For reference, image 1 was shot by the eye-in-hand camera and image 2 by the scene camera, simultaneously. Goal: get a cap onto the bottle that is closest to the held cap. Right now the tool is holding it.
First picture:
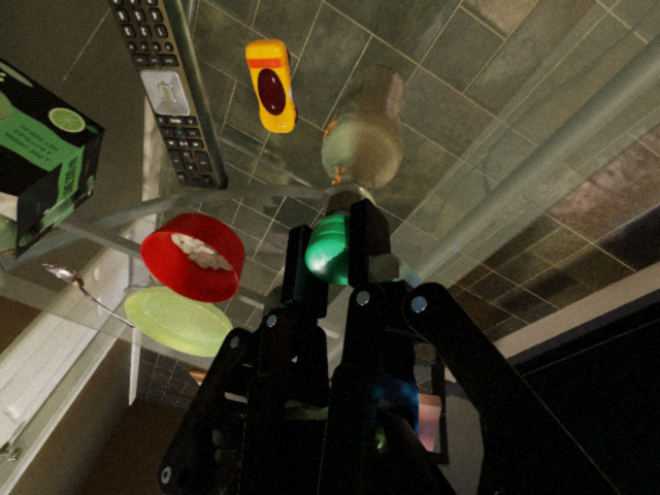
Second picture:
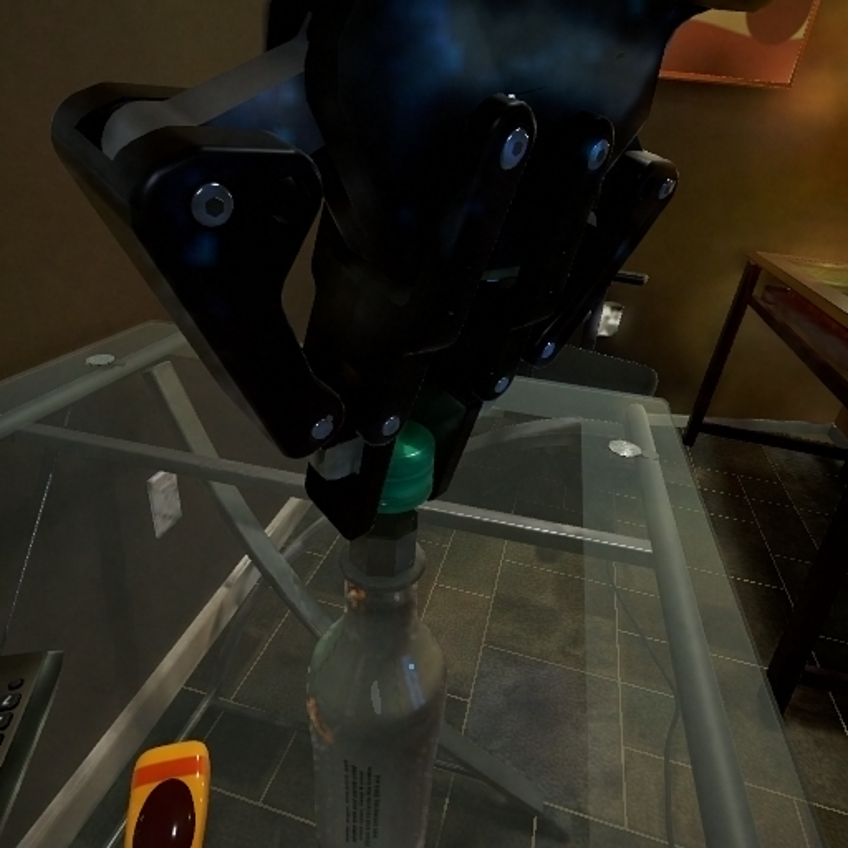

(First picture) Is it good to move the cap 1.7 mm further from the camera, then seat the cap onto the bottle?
Yes. It's already straight, so go ahead.
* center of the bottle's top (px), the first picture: [344, 225]
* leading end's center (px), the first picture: [342, 237]
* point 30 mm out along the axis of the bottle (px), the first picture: [332, 274]
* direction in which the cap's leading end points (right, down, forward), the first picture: [0.18, -0.69, 0.70]
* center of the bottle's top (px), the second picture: [384, 518]
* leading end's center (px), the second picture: [386, 487]
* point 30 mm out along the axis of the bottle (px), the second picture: [389, 427]
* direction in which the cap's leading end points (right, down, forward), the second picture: [-0.07, 0.88, 0.46]
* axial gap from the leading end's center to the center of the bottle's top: 9.7 mm
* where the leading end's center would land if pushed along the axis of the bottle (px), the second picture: [385, 514]
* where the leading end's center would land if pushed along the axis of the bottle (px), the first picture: [345, 223]
